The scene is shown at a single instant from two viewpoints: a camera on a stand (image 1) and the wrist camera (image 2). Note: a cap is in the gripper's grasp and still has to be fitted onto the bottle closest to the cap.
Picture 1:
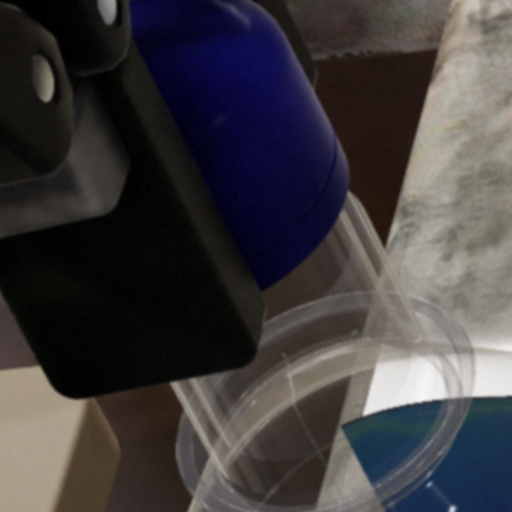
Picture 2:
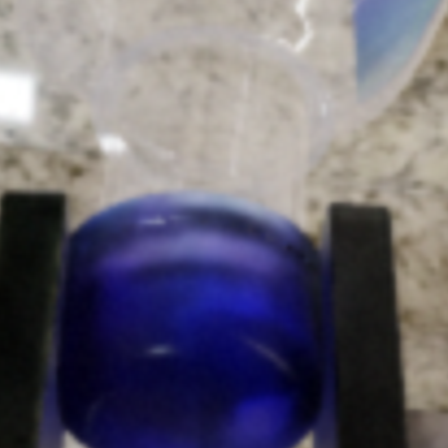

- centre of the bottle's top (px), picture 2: (199, 240)
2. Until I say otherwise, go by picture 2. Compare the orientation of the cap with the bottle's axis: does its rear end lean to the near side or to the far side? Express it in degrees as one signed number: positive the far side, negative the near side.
0
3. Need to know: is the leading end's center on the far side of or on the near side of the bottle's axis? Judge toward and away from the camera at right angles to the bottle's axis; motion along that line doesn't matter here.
near side
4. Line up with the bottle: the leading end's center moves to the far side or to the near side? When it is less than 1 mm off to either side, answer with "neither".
far side
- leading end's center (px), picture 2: (191, 276)
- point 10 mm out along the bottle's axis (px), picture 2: (192, 307)
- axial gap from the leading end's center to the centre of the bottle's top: 0.007 m
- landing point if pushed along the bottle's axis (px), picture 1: (230, 271)
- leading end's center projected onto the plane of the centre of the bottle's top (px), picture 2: (196, 229)
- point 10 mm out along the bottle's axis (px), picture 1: (214, 194)
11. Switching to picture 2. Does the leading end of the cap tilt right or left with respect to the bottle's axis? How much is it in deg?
left, 3°
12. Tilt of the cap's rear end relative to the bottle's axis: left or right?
right
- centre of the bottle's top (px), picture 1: (250, 264)
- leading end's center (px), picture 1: (204, 220)
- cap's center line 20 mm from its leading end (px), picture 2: (186, 424)
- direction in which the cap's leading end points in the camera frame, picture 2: [0.00, -0.71, 0.70]
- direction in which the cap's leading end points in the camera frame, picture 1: [0.34, 0.75, 0.57]
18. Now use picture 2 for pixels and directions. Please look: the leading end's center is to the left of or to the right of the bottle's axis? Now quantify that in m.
left, 0.001 m
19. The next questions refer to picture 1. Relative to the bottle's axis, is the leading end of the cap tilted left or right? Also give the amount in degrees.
left, 1°
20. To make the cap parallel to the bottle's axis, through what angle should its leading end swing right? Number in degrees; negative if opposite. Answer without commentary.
1
